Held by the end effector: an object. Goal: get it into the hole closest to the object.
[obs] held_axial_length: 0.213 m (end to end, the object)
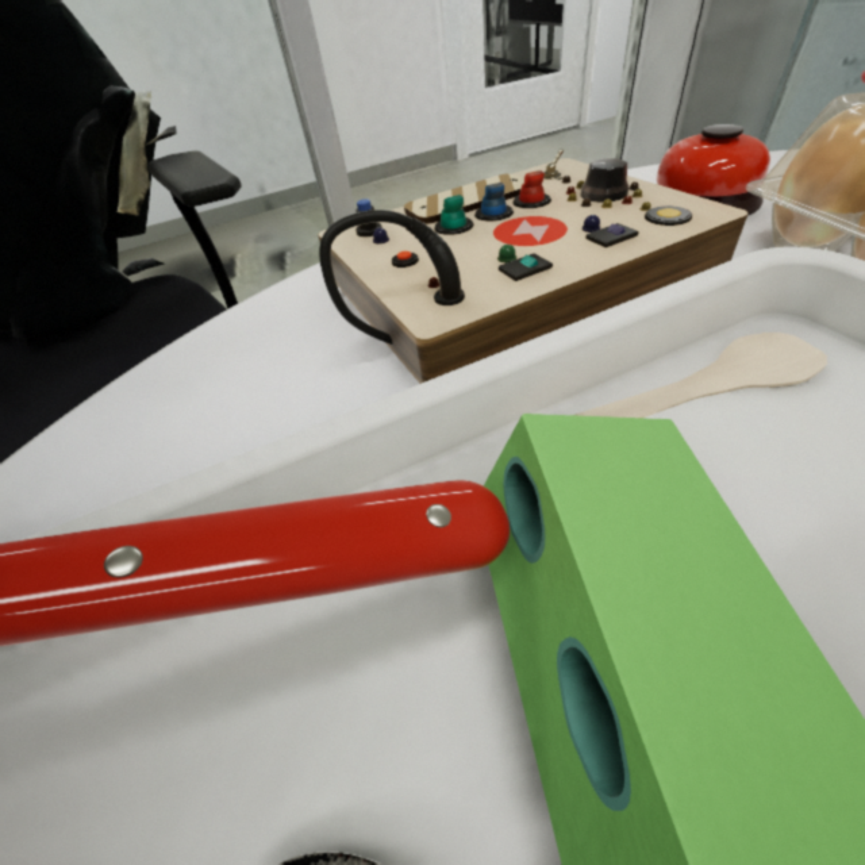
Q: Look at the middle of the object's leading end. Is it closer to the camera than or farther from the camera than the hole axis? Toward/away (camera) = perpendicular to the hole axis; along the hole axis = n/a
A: farther
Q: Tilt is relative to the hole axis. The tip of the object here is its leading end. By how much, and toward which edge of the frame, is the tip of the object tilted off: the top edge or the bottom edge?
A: 6° toward the top edge
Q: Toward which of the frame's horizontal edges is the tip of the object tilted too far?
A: Toward the top edge
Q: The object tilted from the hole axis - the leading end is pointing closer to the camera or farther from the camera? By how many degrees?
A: farther, 6 deg
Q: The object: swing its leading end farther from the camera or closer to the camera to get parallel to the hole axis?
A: closer
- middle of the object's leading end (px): (504, 517)
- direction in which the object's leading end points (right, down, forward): [0.93, -0.06, 0.37]
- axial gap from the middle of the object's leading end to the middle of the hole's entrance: 2 mm
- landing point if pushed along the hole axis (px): (515, 516)
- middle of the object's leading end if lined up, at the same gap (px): (511, 507)
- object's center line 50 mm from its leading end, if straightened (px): (251, 524)
